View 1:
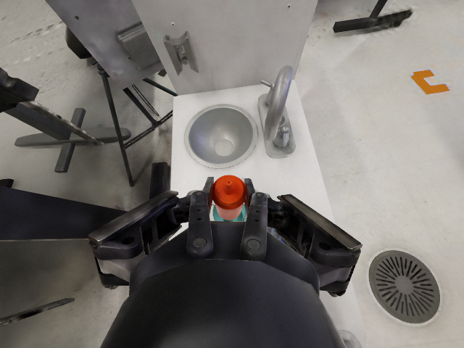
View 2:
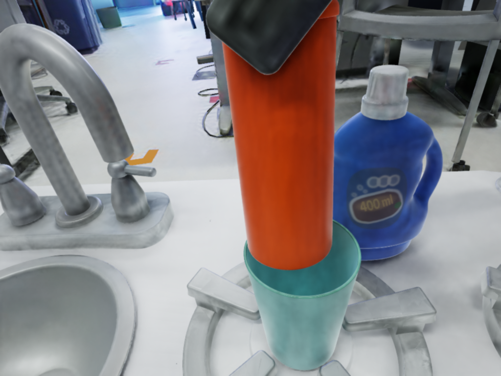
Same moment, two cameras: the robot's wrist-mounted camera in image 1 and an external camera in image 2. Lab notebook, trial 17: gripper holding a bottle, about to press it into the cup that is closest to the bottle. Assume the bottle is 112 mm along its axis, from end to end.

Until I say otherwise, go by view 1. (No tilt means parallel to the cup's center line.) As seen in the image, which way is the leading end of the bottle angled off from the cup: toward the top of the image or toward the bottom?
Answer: bottom

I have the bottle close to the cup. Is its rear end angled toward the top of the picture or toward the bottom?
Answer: Top

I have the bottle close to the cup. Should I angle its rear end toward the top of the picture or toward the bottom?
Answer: Bottom

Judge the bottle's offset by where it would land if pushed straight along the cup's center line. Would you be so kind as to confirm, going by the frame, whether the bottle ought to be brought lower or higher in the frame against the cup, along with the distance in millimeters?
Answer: Lower, 5 mm

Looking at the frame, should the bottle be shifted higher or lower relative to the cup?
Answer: Lower

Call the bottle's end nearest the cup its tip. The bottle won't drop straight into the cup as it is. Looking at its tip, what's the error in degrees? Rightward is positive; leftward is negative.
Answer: -6°

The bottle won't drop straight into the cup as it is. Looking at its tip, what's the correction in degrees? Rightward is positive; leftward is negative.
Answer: +6°
